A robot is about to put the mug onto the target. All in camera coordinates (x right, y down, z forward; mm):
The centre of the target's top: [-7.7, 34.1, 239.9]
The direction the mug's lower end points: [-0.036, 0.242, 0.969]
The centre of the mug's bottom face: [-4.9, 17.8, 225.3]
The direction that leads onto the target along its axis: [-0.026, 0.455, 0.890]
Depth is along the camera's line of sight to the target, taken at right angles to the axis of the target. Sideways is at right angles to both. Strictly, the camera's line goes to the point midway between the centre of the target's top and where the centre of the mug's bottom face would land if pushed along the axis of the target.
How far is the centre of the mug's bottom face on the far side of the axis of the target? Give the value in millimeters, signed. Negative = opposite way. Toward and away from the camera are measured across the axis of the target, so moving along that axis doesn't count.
7.9
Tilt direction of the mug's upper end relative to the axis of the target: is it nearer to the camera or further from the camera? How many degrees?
nearer, 13°
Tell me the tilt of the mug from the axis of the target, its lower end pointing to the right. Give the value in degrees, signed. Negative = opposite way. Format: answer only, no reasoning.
-1
